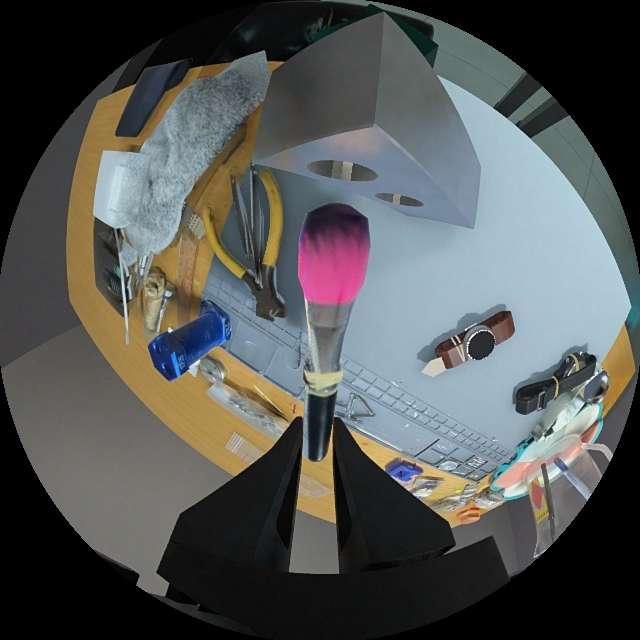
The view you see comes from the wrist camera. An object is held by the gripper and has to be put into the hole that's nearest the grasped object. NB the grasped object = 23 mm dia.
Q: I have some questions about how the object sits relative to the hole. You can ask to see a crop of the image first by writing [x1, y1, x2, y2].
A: [180, 90, 520, 430]
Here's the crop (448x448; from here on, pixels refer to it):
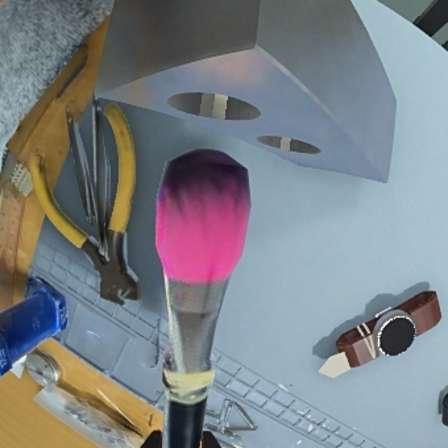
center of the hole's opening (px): (214, 107)
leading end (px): (207, 151)
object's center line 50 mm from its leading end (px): (191, 337)
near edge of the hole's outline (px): (216, 93)
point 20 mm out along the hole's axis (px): (203, 180)
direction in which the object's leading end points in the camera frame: [0.07, -0.92, -0.37]
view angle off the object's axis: 82.0 degrees
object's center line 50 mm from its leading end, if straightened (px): (180, 335)
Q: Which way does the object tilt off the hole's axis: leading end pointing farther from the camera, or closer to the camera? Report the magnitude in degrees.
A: farther, 0.6 degrees
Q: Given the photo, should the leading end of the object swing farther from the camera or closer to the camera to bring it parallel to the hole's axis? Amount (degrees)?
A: closer, 0.6 degrees
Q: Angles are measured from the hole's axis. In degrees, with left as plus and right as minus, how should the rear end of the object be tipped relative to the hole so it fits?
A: +3.6°
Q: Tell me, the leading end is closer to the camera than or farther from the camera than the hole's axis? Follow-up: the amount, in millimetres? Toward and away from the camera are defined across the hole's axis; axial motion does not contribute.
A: closer, 5 mm
